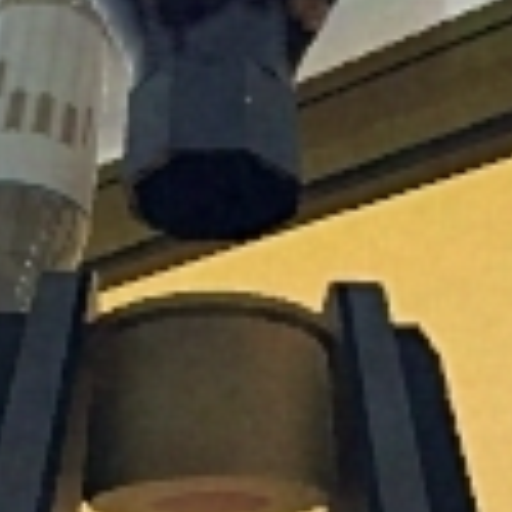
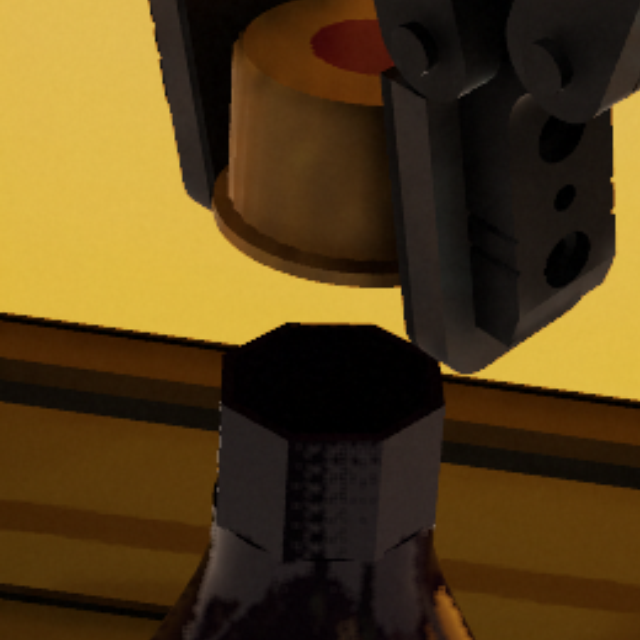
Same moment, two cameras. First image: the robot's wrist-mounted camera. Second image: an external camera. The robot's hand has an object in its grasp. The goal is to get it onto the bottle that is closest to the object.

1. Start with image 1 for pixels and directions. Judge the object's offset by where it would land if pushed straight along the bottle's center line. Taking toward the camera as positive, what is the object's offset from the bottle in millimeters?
-4 mm
